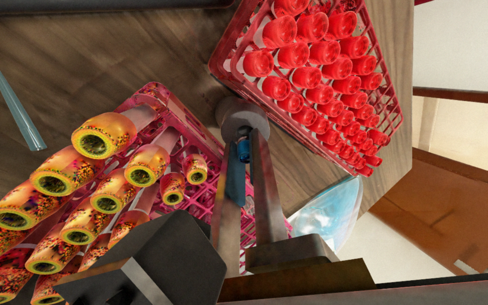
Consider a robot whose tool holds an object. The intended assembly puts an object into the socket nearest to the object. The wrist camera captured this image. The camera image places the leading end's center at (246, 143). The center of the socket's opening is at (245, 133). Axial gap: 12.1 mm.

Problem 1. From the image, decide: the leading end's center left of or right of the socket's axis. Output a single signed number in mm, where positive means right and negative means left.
0.7
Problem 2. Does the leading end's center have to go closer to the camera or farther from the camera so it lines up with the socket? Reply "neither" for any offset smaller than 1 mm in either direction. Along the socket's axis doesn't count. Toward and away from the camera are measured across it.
closer
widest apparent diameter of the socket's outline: 20 px
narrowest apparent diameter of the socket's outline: 16 px
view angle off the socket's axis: 34°
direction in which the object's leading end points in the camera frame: [-0.03, -0.69, 0.72]
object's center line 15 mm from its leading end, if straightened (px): (246, 154)
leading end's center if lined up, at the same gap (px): (245, 141)
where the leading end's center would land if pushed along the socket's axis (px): (246, 135)
